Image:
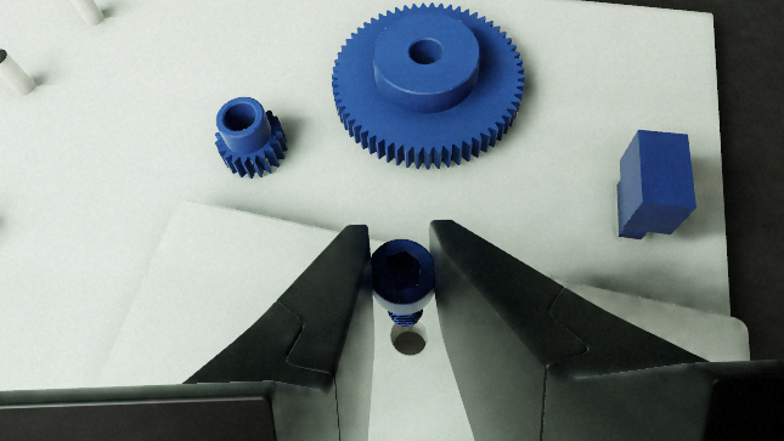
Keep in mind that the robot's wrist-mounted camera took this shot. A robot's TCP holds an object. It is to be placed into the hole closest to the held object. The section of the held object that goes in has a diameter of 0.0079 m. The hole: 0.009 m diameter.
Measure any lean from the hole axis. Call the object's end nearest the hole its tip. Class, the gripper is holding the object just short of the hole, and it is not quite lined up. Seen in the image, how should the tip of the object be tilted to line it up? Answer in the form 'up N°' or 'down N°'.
down 2°
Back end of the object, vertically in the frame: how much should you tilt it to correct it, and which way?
2°, up
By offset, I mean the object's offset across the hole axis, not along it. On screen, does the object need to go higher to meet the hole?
No
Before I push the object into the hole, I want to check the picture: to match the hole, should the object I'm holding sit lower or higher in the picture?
lower
